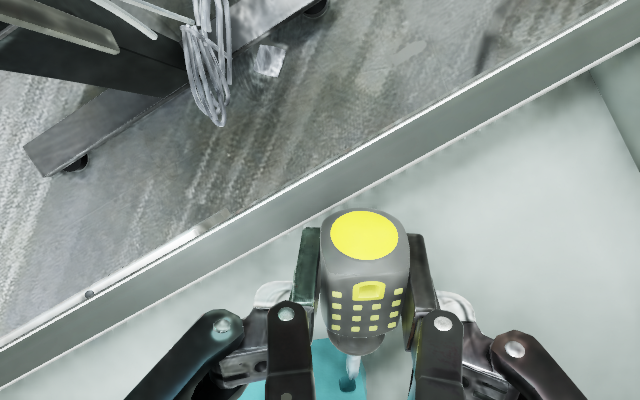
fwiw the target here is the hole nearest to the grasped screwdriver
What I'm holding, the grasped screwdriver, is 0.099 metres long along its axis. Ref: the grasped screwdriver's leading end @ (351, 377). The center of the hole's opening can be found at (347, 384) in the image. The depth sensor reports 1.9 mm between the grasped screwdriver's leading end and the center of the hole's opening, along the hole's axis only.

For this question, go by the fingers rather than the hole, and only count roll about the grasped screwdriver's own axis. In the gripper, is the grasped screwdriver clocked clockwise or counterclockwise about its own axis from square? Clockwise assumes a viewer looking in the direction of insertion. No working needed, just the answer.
counterclockwise
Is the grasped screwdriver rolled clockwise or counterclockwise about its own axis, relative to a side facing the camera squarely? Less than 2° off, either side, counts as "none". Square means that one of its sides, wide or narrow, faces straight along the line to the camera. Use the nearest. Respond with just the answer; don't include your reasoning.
counterclockwise
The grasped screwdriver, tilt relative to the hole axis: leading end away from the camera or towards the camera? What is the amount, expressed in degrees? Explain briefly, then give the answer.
Leading end at (351, 377)
50 mm back along its center line: (357, 316)
If it were straight, that would be at (350, 314)
The difference has a component of 2.0 px towards the camera
At about 2.17 px/mm, that's 2.0 / 2.17 = 0.9 mm
Its back end leans asin(0.9 / 50) = 1° that way, so its leading end points away from the camera
So: away, 1°
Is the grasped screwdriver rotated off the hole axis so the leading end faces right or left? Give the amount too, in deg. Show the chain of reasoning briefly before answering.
Leading end at (351, 377)
50 mm back along its center line: (357, 316)
If it were straight, that would be at (350, 314)
The difference has a component of 6.7 px right
At about 2.56 px/mm, that's 6.7 / 2.56 = 2.6 mm
Its back end leans asin(2.6 / 50) = 3° that way, so its leading end points left
So: left, 3°
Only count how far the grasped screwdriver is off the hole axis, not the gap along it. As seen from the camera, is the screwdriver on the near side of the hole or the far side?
far
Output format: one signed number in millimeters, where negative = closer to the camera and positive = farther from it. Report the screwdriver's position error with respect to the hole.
2.1
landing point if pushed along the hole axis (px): (351, 379)
